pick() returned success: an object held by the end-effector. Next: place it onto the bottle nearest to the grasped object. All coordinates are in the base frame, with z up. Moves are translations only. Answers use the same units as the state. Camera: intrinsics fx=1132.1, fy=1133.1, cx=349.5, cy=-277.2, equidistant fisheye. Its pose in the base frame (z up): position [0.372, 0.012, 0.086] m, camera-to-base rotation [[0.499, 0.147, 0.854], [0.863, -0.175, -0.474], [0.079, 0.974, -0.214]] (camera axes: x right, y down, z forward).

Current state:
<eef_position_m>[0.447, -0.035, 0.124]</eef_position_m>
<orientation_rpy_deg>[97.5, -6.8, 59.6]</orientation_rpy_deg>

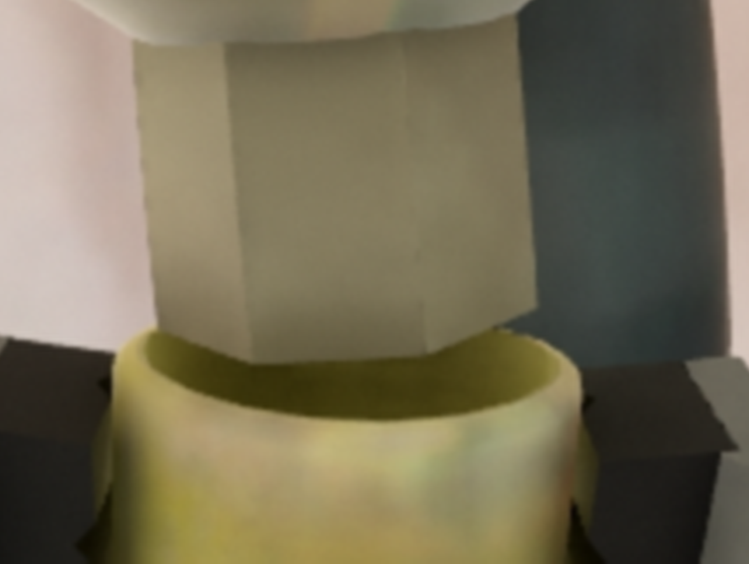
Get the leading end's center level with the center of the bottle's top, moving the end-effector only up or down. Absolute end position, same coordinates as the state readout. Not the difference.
[0.447, -0.035, 0.120]
